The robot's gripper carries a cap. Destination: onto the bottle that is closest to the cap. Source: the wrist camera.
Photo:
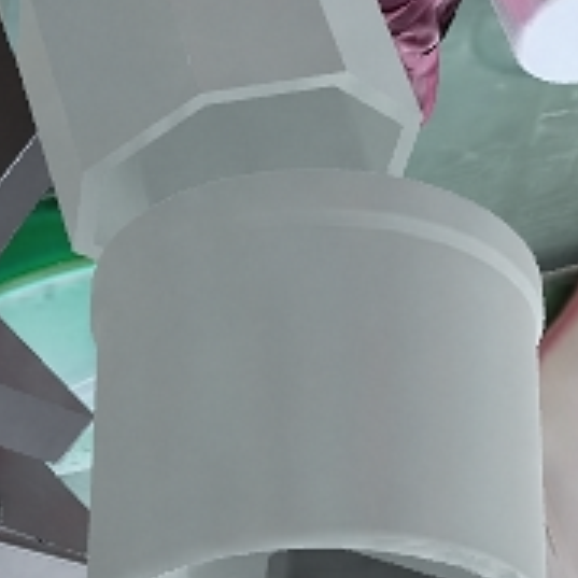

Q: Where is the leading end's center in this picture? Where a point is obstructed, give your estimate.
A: (318, 280)
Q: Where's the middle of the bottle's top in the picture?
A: (249, 184)
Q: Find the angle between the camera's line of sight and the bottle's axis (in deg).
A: 60°
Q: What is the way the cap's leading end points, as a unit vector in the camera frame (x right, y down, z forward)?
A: [-0.04, -0.85, 0.52]
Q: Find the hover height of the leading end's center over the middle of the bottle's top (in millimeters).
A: 6.6 mm
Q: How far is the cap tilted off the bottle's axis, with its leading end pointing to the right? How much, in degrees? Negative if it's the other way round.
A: 17
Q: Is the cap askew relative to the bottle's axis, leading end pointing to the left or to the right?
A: right
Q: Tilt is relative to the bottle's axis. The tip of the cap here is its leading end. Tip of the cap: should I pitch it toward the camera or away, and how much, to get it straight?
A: Toward, 6°
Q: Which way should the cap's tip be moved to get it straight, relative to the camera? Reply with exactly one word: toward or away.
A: toward
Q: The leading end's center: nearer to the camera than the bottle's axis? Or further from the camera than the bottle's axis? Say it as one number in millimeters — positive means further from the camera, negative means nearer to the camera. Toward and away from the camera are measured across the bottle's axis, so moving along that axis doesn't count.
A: 4.3
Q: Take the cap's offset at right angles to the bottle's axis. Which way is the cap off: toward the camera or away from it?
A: Away from the camera, 4.3 mm.
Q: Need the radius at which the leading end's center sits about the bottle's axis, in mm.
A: 4.9 mm
